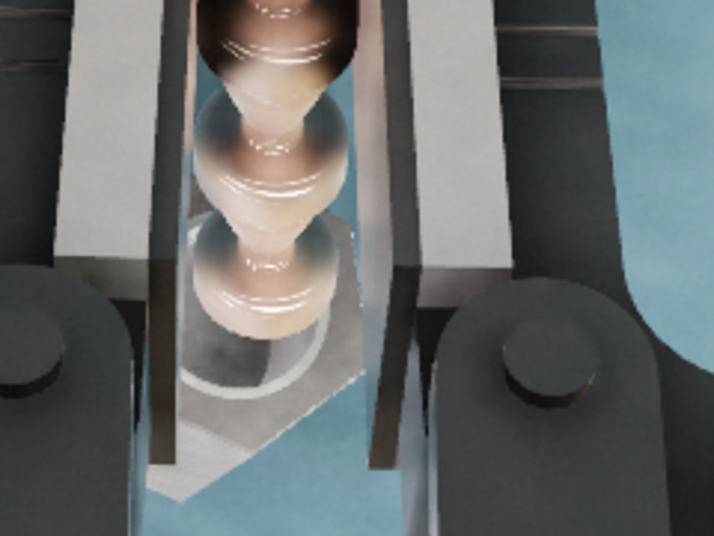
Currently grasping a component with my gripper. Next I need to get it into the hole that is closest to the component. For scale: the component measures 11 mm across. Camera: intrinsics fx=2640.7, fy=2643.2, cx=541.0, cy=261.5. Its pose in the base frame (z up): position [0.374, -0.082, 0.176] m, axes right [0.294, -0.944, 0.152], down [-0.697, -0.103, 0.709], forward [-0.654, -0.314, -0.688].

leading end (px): (264, 280)
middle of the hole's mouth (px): (235, 303)
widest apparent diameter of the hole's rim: 173 px
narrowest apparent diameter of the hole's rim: 164 px
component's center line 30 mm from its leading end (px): (275, 53)
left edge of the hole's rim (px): (150, 297)
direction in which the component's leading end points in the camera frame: [-0.11, 0.52, 0.85]
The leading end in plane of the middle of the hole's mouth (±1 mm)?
no
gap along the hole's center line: 5.9 mm
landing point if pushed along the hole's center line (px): (247, 296)
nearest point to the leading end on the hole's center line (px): (252, 287)
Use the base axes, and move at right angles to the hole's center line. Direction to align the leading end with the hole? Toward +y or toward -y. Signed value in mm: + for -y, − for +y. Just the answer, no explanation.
-0.9
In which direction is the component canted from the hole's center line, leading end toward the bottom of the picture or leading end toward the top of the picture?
down
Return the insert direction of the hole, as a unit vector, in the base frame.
[-0.85, 0.00, -0.53]
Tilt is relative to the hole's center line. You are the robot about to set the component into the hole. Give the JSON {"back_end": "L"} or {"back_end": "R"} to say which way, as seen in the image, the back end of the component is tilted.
{"back_end": "L"}
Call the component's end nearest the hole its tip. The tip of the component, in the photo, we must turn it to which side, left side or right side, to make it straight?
left
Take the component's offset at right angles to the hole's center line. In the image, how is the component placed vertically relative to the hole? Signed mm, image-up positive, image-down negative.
+0.7 mm
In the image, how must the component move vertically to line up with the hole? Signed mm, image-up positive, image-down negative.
-0.7 mm
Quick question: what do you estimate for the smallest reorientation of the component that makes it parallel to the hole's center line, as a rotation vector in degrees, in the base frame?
[7, -18, -11]
